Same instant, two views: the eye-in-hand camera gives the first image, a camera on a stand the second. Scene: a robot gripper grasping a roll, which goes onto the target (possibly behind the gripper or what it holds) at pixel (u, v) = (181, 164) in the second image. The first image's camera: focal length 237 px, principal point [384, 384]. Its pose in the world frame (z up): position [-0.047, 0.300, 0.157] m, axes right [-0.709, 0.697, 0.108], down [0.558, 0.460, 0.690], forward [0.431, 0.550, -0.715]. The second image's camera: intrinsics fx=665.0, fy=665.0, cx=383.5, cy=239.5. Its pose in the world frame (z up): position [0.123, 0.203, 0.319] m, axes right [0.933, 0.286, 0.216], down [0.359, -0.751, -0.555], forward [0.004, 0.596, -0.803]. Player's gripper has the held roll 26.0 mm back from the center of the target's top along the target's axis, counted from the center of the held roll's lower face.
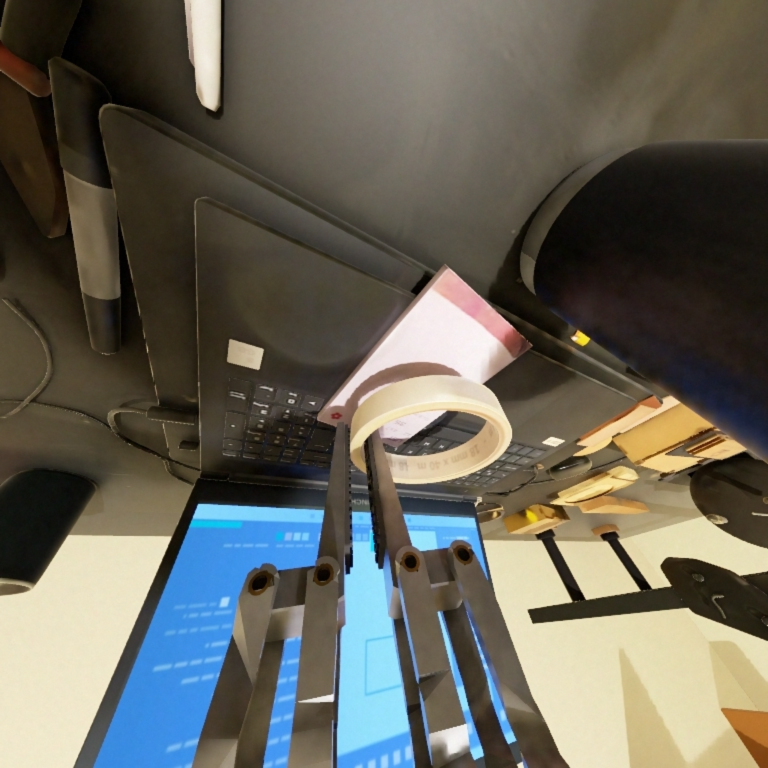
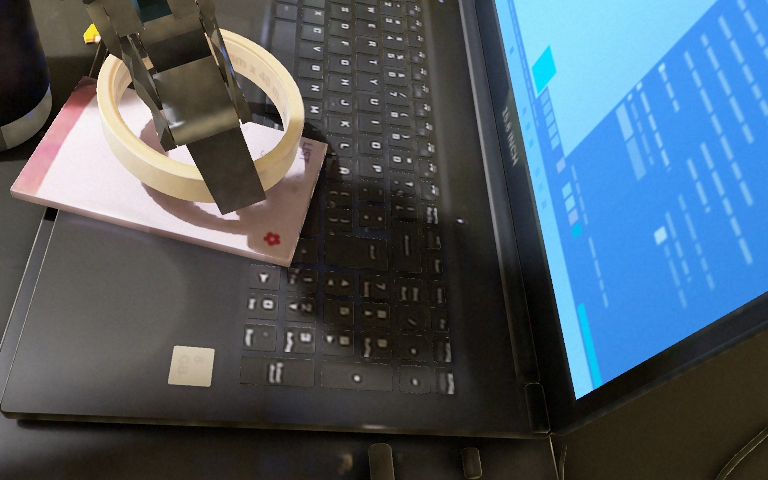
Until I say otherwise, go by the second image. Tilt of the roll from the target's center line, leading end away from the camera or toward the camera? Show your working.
If it were straight, the roll would be seen about 43° from end-on
It's seen about 38° from end-on
Its rear end leans 43 - 38 = 5° toward the camera, so its leading end points away from the camera
=> away
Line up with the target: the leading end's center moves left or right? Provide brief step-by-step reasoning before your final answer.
Leading end at [203, 122], target at [181, 164]
Gap along the axis ≈ 26.0 mm
Pushed straight on, it lands at [203, 156]
Its miss has a component of 21.9 px right
Scale that way ≈ 1.97 px/mm
Offset = 21.9 / 1.97 = 11.1 mm
=> left
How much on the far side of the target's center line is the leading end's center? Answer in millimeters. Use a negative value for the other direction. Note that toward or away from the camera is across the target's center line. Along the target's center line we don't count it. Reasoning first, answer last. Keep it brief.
The second image: leading end at [203, 122], target at [181, 164]
The first image: leading end at [423, 426], target at [414, 386]
Let g be the gap along the axis, d the offset away from the second image's camera, and s the offset to the right in the second image
s ≈ 11.1 mm
In the second image it looks 20.7 mm out along the axis: 0.64 g + 0.77 d - 0.02 s = 20.7
In the first image it looks -1.8 mm across the axis (right is positive): 0.82 d - 0.57 s = -1.8
Solving: g = 26.0 mm, d = 5.5 mm
=> +5.5
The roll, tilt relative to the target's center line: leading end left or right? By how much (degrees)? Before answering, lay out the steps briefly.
Leading end at [203, 122]
10 mm back along its center line: [204, 109]
If it were straight, that would be at [203, 108]
The difference has a component of 0.6 px right
At about 2.12 px/mm, that's 0.6 / 2.12 = 0.3 mm
Its rear end leans asin(0.3 / 10) = 2° that way, so its leading end points left
=> 2° left
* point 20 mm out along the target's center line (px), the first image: [420, 407]
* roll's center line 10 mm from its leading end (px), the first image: [425, 438]
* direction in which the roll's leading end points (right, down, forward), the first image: [-0.02, -0.69, 0.72]
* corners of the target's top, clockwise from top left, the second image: [82, 74], [328, 142], [292, 264], [6, 190]
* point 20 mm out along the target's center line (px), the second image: [180, 138]
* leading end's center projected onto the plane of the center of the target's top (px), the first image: [415, 398]
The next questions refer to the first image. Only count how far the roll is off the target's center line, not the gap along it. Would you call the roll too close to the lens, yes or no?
No
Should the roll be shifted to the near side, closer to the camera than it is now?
Yes
